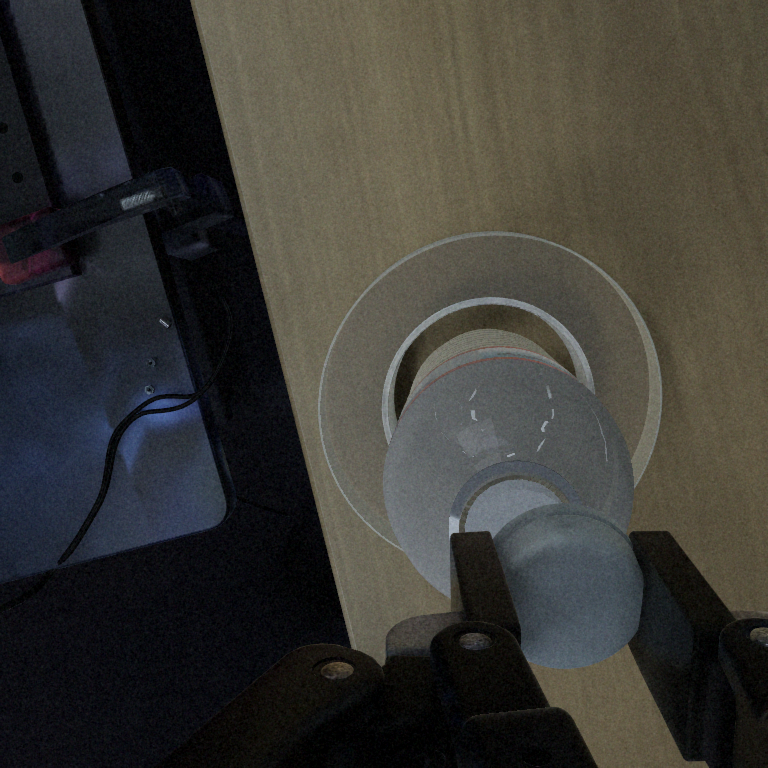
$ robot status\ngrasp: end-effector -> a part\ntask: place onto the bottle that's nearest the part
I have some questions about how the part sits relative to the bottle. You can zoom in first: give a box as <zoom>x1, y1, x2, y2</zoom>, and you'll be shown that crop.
<zoom>410, 430, 730, 750</zoom>
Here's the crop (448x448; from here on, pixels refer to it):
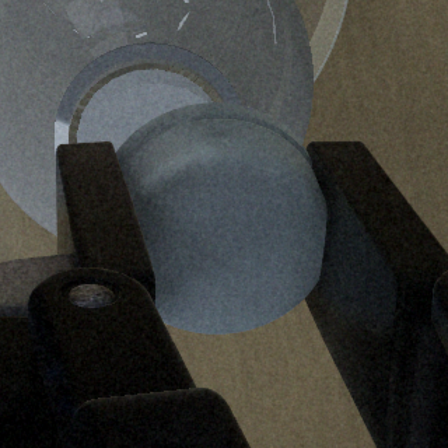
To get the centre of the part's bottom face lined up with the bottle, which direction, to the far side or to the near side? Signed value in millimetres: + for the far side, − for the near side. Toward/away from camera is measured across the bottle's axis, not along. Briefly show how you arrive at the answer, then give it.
Leading end at (207, 197), bottle at (155, 159)
Gap along the axis ≈ 15.9 mm
Pushed straight on, it lands at (195, 160)
Its miss has a component of 11.3 px to the far side
Scale that way ≈ 6.83 px/mm
Offset = 11.3 / 6.83 = 1.7 mm
So: -1.7
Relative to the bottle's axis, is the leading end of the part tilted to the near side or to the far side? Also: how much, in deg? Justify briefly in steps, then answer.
Leading end at (207, 197)
10 mm back along its center line: (221, 241)
If it were straight, that would be at (216, 223)
The difference has a component of 20.0 px to the far side
At about 7.89 px/mm, that's 20.0 / 7.89 = 2.5 mm
Its rear end leans asin(2.5 / 10) = 14° that way, so its leading end points to the near side
So: Near side, 14 degrees
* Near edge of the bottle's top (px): (133, 86)
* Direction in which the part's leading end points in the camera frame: [0.00, -0.36, 0.93]
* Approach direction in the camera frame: [0.08, -0.12, 0.99]
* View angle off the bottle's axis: 17 degrees
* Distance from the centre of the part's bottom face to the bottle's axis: 5.7 mm
